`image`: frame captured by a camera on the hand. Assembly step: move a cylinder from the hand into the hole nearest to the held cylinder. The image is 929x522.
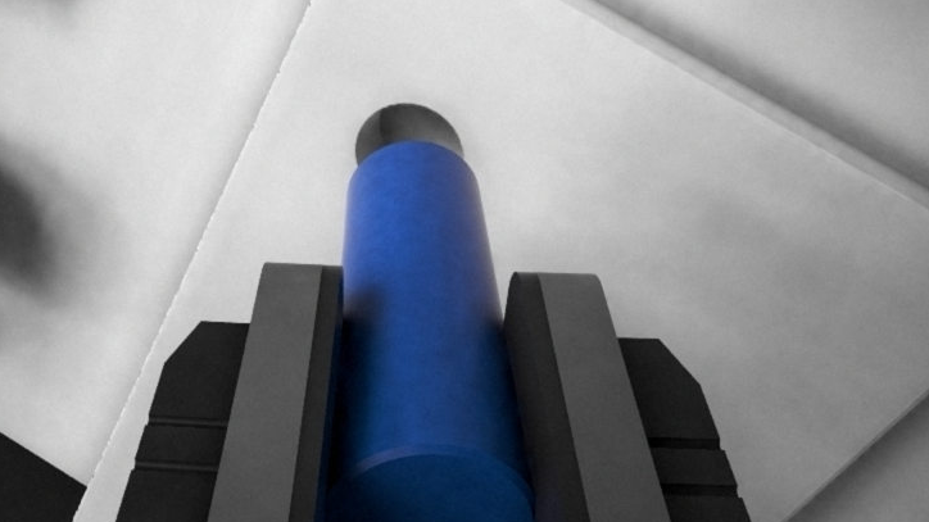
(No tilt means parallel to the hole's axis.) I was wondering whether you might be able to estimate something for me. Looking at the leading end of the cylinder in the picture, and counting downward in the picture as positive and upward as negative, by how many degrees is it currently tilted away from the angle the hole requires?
-5°

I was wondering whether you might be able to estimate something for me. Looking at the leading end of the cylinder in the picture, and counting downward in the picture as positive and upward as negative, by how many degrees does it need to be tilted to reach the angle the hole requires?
+5°

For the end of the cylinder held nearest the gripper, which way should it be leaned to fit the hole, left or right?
left

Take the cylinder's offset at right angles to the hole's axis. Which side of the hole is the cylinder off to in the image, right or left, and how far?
Right, 7.1 mm

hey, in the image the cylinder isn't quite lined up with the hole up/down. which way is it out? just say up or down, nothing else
up

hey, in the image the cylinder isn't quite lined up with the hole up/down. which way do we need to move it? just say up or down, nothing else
down
